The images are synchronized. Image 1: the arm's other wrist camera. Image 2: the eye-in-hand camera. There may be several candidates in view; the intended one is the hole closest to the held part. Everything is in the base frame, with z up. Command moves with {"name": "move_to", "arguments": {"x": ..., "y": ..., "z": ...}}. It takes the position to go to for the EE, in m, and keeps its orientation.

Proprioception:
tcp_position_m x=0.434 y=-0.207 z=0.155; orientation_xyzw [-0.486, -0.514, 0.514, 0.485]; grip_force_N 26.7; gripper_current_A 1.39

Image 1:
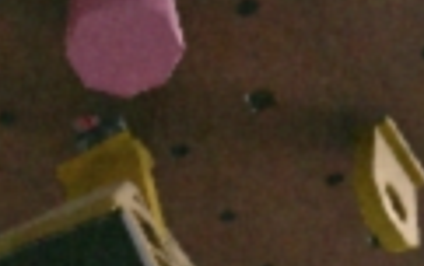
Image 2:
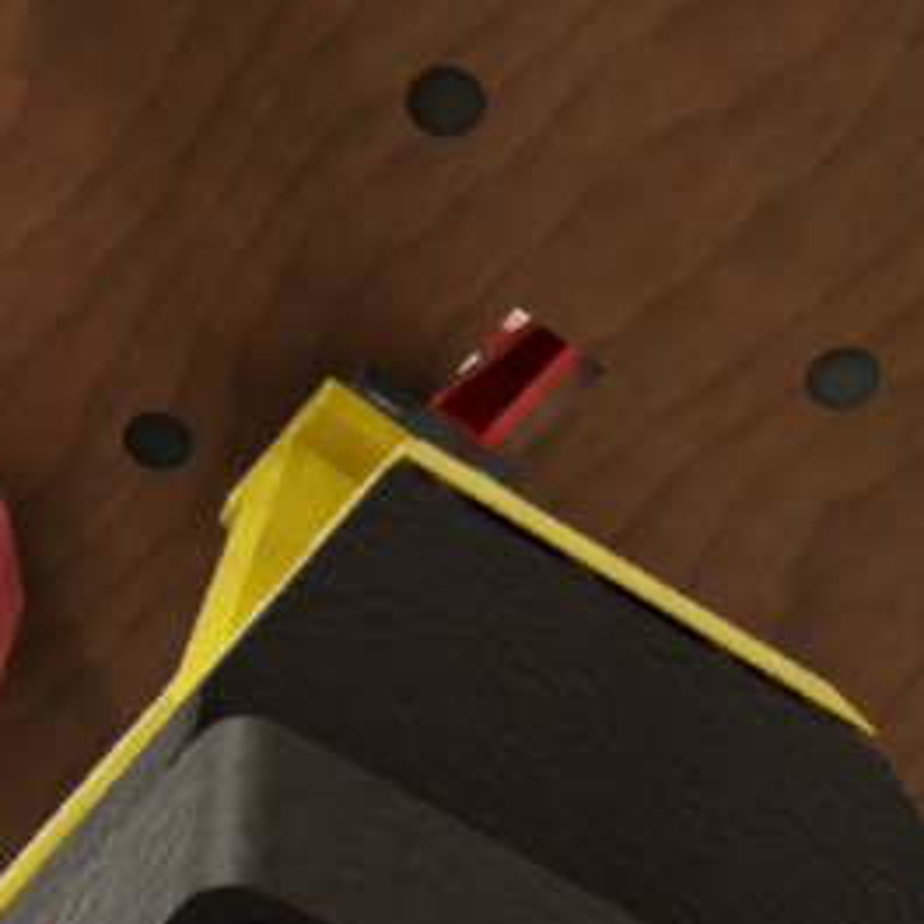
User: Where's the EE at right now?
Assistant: x=0.434 y=-0.207 z=0.155

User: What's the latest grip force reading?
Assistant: 26.7 N
